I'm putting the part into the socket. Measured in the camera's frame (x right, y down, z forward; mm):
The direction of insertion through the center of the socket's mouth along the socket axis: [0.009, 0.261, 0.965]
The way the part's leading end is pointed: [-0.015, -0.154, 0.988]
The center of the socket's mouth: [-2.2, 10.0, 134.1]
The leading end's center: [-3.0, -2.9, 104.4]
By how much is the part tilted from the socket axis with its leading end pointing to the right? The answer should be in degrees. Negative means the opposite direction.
-1

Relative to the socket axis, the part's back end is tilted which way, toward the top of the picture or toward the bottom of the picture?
down

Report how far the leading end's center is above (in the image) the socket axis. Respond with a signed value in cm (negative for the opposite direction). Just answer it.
0.48

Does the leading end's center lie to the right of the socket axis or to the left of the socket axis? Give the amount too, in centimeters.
0.05 cm left
